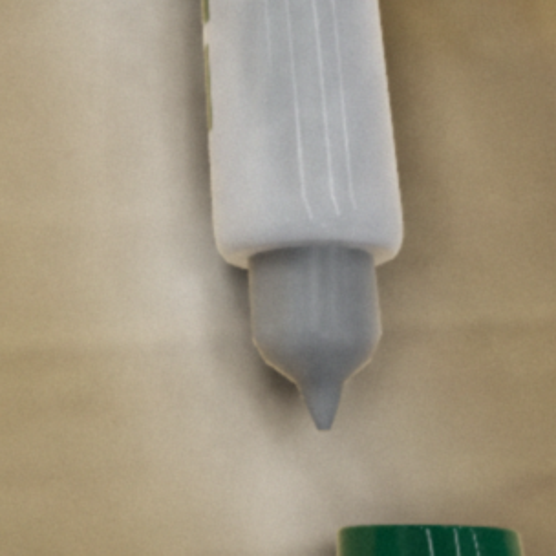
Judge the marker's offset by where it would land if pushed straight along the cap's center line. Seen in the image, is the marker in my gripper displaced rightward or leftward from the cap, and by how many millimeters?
Leftward, 7.9 mm
